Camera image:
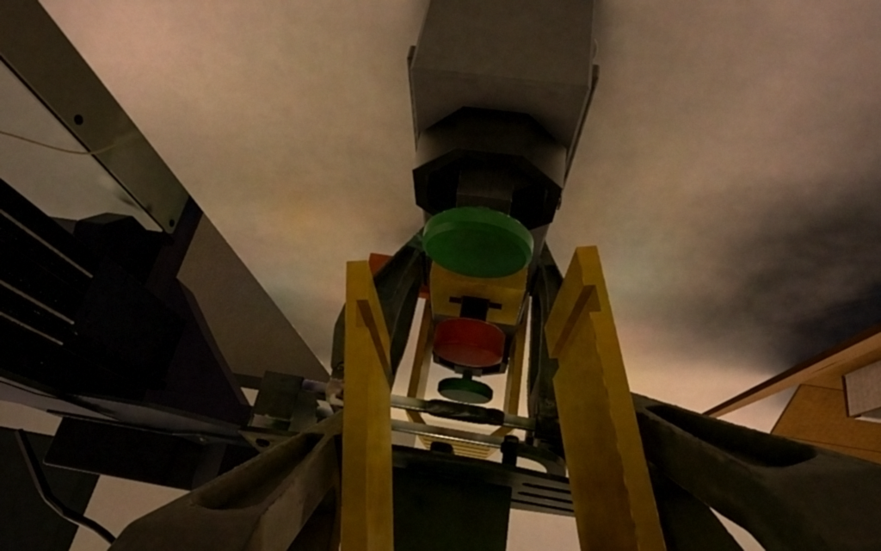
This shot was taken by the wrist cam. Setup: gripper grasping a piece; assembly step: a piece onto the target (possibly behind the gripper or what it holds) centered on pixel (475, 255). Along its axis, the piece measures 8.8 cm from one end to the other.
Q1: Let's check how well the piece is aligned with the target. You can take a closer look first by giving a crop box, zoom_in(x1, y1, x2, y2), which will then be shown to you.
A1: zoom_in(200, 61, 690, 551)
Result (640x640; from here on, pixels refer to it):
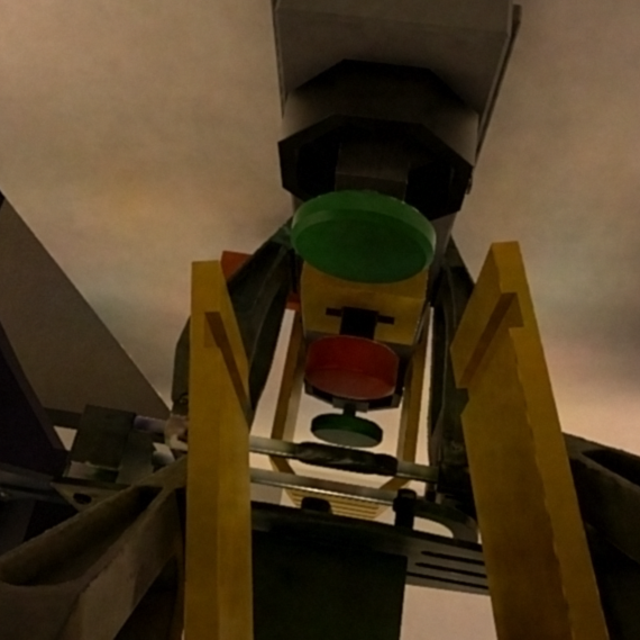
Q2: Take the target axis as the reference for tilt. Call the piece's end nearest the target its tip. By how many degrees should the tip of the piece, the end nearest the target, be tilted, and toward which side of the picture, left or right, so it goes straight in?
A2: 13° to the right
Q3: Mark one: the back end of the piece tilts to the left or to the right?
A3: right
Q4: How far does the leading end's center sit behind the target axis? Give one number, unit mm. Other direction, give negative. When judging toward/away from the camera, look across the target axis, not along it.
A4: -1.7
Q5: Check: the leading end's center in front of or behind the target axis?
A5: In front
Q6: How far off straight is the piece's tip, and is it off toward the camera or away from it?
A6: 2°, away from the camera
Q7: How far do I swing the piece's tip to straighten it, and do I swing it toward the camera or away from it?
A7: 2°, toward the camera
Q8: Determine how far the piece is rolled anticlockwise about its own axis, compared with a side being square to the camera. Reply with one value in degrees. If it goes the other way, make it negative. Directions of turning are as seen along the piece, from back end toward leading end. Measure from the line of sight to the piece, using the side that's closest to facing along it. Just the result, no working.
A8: -4
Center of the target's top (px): [359, 253]
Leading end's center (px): [351, 310]
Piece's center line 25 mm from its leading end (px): [362, 426]
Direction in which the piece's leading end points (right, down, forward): [-0.06, -0.88, 0.46]
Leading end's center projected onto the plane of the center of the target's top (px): [361, 250]
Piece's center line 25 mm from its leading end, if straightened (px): [333, 426]
